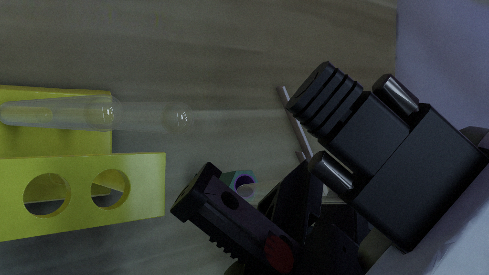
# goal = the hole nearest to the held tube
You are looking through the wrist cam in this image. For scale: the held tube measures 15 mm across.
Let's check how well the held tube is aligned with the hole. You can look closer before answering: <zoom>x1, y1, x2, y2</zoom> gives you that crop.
<zoom>220, 160, 320, 260</zoom>
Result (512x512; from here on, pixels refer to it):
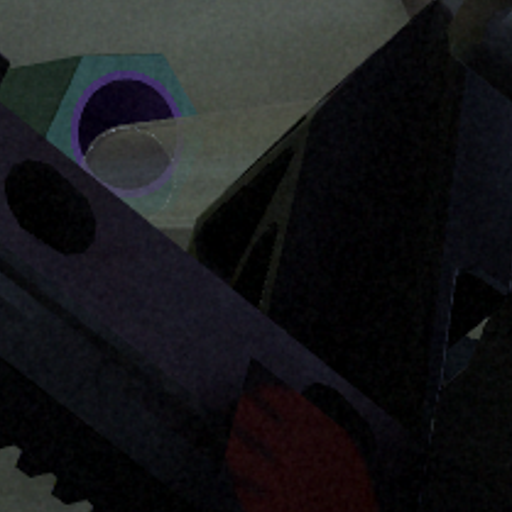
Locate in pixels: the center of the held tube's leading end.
(129, 176)
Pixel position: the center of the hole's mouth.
(128, 134)
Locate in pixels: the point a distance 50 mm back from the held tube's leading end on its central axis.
(245, 168)
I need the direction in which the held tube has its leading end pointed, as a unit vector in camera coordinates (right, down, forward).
[-0.28, 0.15, 0.95]
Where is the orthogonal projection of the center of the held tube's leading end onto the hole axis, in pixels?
(135, 133)
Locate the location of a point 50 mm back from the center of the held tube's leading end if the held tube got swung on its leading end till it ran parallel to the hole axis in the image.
(312, 162)
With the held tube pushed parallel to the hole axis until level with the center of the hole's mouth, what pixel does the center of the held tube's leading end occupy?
(121, 176)
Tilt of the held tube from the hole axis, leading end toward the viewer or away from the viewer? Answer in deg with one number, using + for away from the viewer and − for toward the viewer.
11
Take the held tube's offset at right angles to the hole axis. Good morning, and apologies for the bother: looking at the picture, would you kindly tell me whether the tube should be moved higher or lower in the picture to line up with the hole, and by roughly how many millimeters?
Higher, by 6.1 mm
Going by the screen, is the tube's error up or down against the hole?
The error is down on the screen.
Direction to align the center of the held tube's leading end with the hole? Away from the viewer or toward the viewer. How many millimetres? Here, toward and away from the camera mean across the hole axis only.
away, 1.7 mm
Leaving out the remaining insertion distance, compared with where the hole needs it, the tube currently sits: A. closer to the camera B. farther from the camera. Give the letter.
A
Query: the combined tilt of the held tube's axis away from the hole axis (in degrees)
11°
